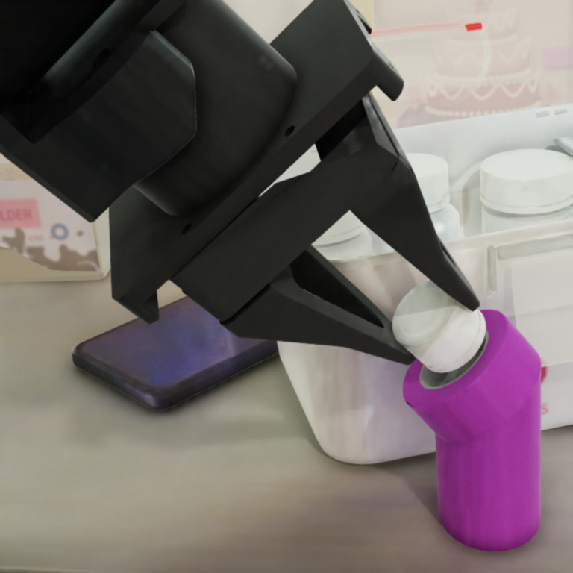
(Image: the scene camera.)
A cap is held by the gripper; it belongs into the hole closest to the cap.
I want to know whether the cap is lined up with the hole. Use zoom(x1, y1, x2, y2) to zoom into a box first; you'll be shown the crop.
zoom(410, 270, 550, 410)
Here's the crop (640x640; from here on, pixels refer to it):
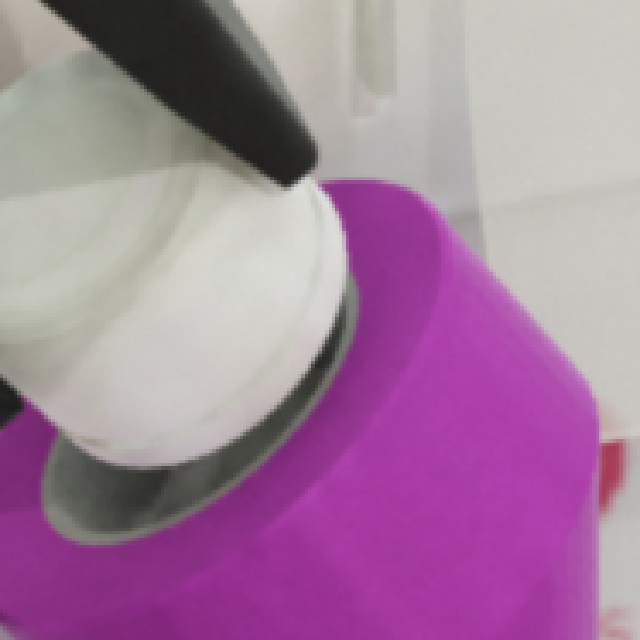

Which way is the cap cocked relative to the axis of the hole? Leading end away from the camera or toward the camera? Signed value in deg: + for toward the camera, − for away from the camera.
-17

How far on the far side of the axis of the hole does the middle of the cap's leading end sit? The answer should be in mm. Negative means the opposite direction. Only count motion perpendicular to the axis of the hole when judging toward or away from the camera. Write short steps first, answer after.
Leading end at (194, 312), hole at (197, 396)
Gap along the axis ≈ 6.5 mm
Pushed straight in, it lands at (247, 370)
Its miss has a component of 13.8 px toward the camera
Scale that way ≈ 6.2 px/mm
Offset = 13.8 / 6.2 = 2.2 mm
Answer: -2.2

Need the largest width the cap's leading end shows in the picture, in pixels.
353 px

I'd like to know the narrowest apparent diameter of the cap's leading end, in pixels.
242 px

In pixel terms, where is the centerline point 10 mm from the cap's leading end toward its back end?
(118, 245)

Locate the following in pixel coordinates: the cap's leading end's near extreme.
(282, 401)

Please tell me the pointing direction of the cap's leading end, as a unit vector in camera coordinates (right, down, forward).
[0.63, 0.51, 0.58]

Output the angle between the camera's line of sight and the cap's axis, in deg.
47°

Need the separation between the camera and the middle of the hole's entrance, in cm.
40.3 cm

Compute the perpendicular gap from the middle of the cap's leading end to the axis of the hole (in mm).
4.6 mm
